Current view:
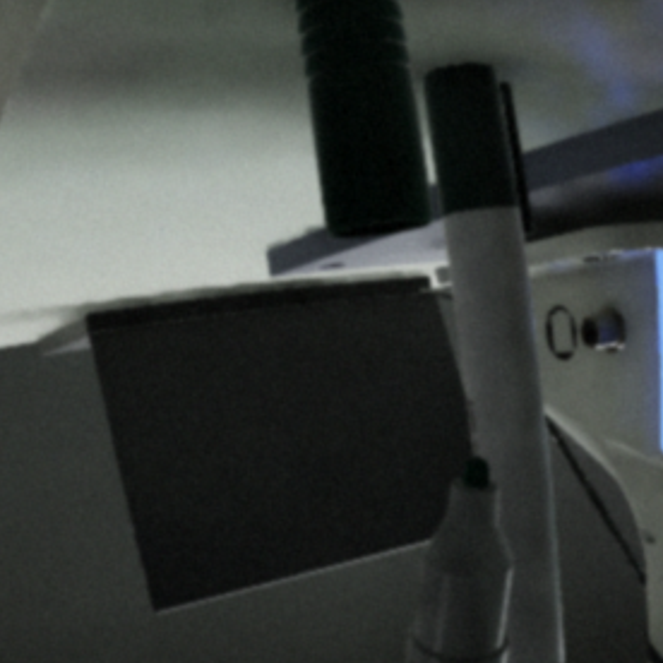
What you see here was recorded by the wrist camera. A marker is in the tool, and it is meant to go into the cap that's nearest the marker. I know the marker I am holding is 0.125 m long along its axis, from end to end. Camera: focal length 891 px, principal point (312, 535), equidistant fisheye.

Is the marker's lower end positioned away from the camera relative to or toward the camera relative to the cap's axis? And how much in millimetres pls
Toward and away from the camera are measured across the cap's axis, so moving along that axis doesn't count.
Hard to tell from this view: probably between 12.0 mm toward and 0.0 mm. A closer look or another angle would help.

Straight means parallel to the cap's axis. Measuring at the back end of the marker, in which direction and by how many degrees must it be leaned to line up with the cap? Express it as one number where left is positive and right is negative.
-11°

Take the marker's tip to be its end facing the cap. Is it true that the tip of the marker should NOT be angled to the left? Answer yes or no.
no

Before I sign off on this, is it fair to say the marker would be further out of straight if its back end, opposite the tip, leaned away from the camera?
Yes

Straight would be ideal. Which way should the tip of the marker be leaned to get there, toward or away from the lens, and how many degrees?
Away from the lens, 11°
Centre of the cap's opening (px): (380, 228)
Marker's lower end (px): (478, 458)
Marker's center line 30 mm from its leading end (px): (460, 635)
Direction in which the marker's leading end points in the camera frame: [0.02, -0.91, -0.41]
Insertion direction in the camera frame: [-0.15, -0.97, -0.21]
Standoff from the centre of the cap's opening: 35.6 mm
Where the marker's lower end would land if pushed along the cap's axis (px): (444, 216)
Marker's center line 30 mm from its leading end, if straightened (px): (498, 649)
